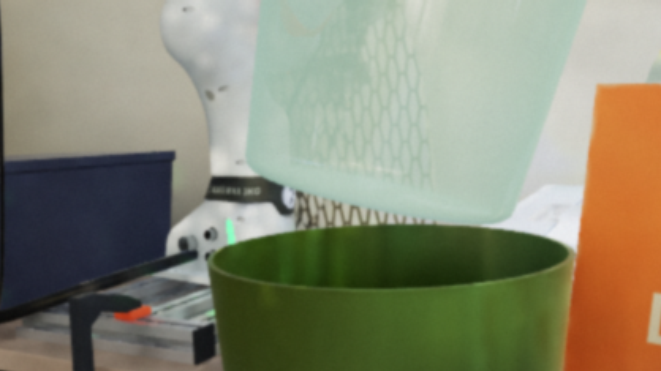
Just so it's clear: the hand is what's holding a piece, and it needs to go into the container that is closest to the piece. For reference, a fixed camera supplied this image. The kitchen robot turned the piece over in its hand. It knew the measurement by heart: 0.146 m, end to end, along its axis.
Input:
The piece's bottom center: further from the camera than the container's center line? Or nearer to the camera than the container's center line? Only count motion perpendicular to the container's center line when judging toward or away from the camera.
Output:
Nearer
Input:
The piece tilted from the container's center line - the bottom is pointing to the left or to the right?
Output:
Left
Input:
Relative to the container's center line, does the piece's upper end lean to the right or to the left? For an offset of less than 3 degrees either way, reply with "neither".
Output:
Right
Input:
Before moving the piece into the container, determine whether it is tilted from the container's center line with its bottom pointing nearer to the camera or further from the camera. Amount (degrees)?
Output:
1 degree further
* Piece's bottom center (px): (375, 192)
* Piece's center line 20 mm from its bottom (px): (396, 92)
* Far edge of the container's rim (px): (383, 225)
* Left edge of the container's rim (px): (216, 255)
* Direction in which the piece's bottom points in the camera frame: [-0.19, 0.96, 0.19]
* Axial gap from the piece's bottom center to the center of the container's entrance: 14.0 mm
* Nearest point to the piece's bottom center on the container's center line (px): (383, 186)
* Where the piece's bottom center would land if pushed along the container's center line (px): (377, 261)
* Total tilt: 14 degrees
